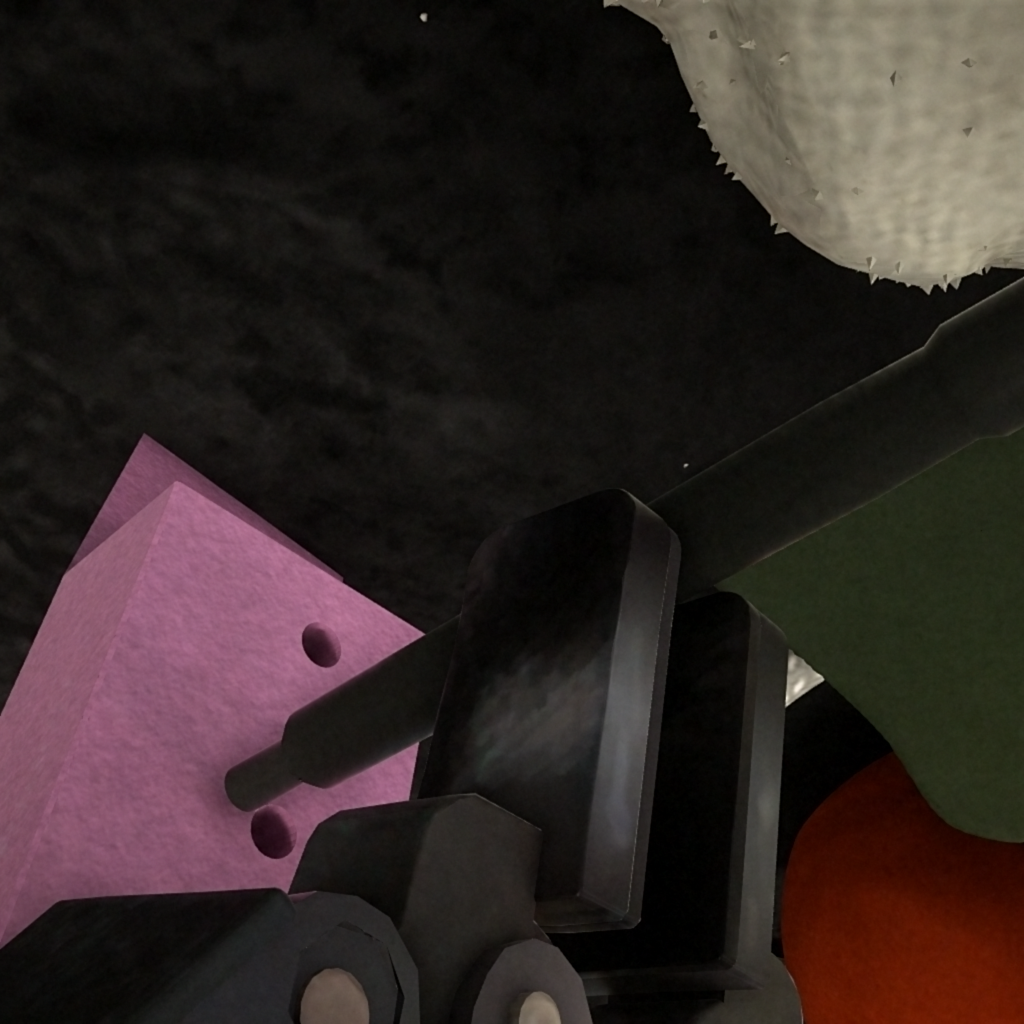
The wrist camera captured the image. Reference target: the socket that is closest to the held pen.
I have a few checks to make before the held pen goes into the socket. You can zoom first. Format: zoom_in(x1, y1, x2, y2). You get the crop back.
zoom_in(160, 620, 550, 1010)
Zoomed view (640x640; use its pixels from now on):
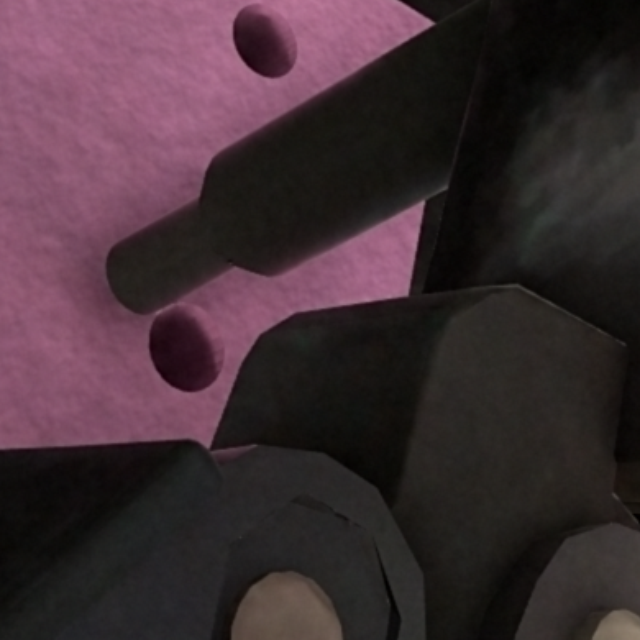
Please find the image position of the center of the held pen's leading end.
(137, 276)
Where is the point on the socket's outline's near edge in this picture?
(153, 364)
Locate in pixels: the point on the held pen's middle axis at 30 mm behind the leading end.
(426, 115)
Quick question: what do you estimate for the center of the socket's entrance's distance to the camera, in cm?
16.1 cm
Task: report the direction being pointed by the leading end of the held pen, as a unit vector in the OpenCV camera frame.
[-0.75, 0.47, 0.46]
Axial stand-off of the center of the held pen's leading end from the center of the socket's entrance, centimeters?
0.56 cm
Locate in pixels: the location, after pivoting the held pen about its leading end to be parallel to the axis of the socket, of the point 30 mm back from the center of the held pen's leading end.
(392, 144)
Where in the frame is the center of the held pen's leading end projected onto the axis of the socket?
(228, 327)
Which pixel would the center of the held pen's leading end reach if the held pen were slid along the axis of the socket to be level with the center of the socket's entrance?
(97, 297)
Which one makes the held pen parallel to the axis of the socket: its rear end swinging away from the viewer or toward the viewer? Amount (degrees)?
toward, 8°
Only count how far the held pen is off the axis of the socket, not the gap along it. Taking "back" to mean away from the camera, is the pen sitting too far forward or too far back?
too far forward
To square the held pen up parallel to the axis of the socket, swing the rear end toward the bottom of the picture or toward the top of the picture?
down
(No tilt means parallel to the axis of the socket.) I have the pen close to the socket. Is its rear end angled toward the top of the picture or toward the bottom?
Top
